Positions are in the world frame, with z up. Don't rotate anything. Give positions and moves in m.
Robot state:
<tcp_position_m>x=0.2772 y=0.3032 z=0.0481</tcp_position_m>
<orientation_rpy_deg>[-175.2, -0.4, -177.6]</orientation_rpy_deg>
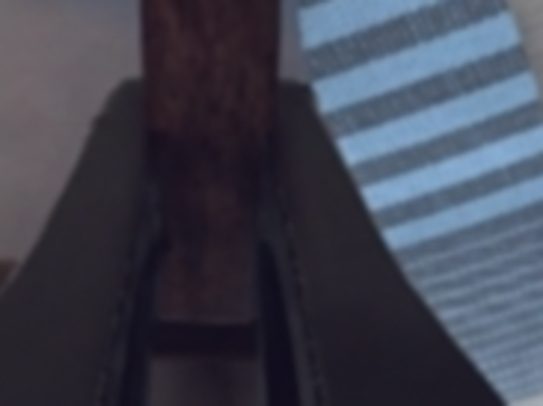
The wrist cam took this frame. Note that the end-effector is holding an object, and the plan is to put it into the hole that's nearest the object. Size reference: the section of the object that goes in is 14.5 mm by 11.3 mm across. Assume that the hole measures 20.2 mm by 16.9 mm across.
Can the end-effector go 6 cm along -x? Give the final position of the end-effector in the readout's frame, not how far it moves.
x=0.2172 y=0.3032 z=0.0481
